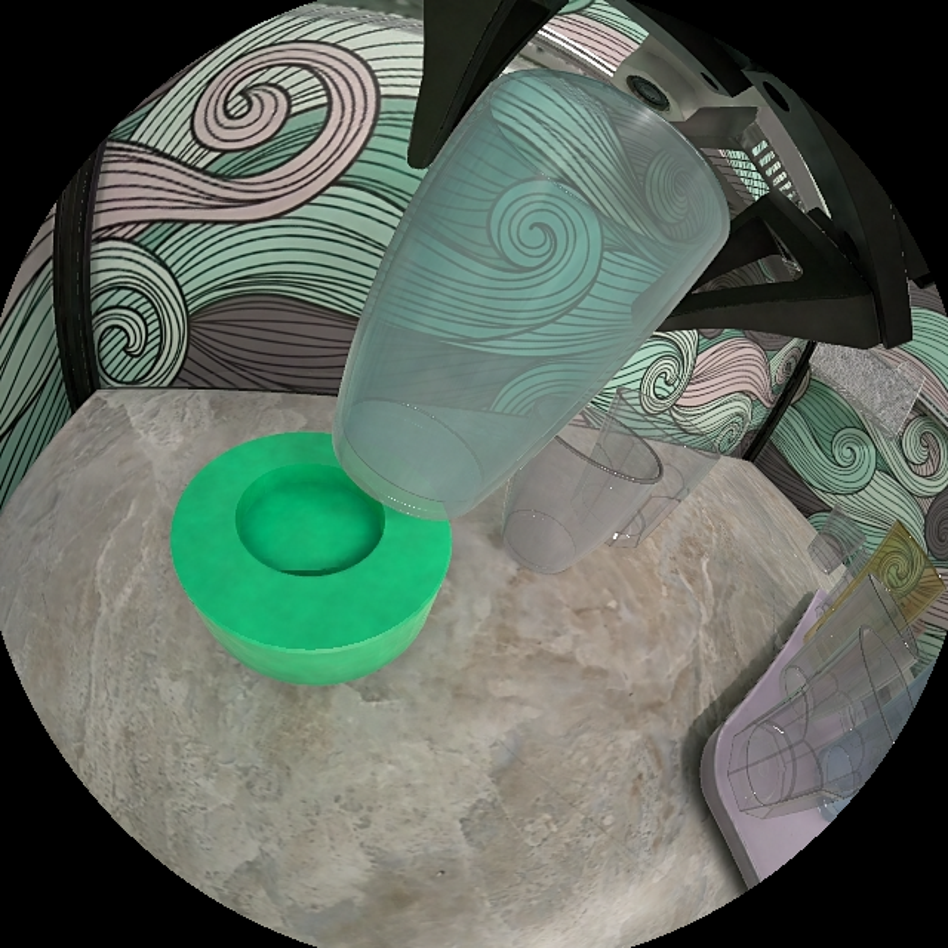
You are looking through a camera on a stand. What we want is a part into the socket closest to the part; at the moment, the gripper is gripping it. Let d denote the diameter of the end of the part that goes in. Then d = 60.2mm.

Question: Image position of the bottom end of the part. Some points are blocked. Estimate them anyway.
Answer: [407, 460]
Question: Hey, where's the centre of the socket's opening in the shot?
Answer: [309, 511]
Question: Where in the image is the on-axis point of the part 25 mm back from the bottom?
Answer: [442, 402]
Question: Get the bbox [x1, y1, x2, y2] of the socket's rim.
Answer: [235, 463, 385, 576]
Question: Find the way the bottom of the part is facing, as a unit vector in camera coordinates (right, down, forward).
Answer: [-0.53, 0.71, 0.46]
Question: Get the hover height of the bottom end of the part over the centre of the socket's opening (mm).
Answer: 31.2 mm
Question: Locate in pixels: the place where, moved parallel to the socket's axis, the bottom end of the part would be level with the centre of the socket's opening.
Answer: [393, 521]
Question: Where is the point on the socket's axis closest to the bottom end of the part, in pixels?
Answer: [310, 446]
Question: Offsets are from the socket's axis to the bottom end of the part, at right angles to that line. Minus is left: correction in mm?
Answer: -34.3 mm
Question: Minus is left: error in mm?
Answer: 34.3 mm
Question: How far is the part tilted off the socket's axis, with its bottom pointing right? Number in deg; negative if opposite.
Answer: -14.4
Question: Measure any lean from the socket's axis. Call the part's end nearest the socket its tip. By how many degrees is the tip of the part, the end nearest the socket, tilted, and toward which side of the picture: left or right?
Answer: 14.4° to the left
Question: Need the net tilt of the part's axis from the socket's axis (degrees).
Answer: 14.4°
